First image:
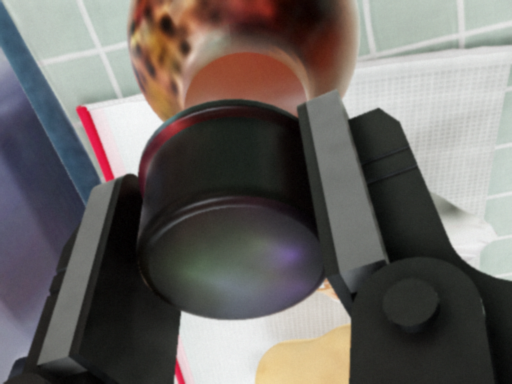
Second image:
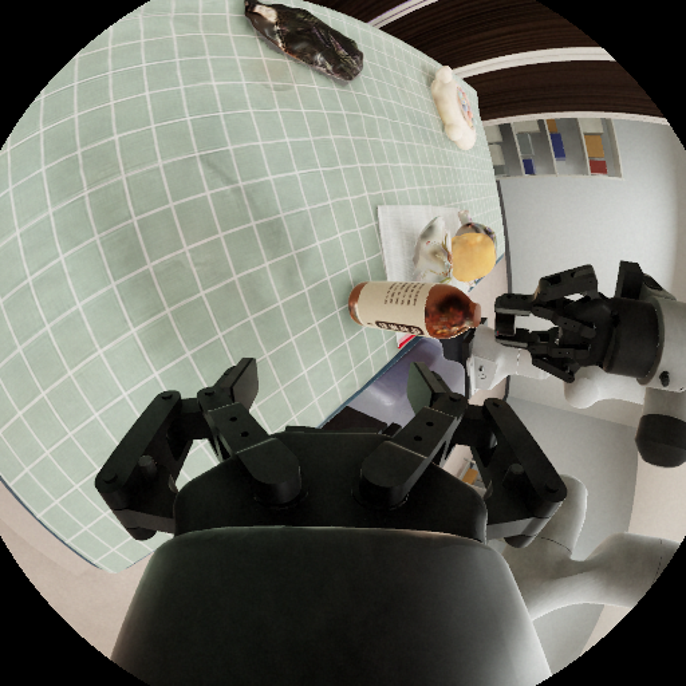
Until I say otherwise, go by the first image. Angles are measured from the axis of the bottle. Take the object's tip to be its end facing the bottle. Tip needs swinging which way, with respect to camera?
Away from the camera.
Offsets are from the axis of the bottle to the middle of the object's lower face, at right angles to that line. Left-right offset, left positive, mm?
2.5 mm
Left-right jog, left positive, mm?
-2.5 mm
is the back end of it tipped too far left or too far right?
right
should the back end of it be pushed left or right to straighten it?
left
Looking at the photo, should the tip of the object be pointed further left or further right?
It should be pointed further right.
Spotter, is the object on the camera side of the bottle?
No
